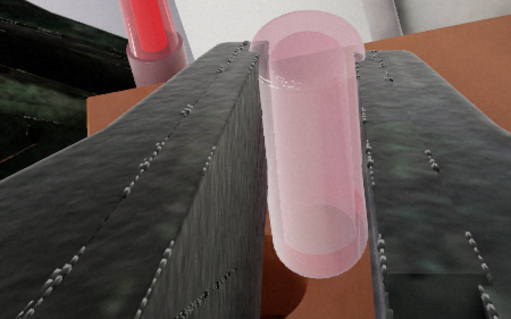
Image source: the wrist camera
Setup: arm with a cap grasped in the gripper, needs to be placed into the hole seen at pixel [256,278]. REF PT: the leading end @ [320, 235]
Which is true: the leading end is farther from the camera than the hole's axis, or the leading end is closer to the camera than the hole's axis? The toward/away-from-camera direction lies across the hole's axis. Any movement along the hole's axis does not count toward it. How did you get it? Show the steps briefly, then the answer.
Leading end at [320, 235], hole at [256, 278]
Gap along the axis ≈ 3.6 mm
Pushed straight in, it lands at [321, 249]
Its miss has a component of 19.1 px farther from the camera
Scale that way ≈ 5.92 px/mm
Offset = 19.1 / 5.92 = 3.2 mm
So: Farther
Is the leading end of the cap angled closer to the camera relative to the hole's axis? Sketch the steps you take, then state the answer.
Leading end at [320, 235]
30 mm back along its center line: [310, 98]
If it were straight, that would be at [309, 86]
The difference has a component of 11.8 px closer to the camera
At about 5.91 px/mm, that's 11.8 / 5.91 = 2.0 mm
Its rear end leans asin(2.0 / 30) = 4° that way, so its leading end points farther from the camera
So: No
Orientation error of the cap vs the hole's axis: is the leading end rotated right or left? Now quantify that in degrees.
0 degrees
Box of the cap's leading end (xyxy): [273, 195, 367, 279]
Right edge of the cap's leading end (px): [366, 228]
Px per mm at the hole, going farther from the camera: 6.1
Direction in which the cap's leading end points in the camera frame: [0.04, 0.71, 0.70]
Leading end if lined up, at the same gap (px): [253, 264]
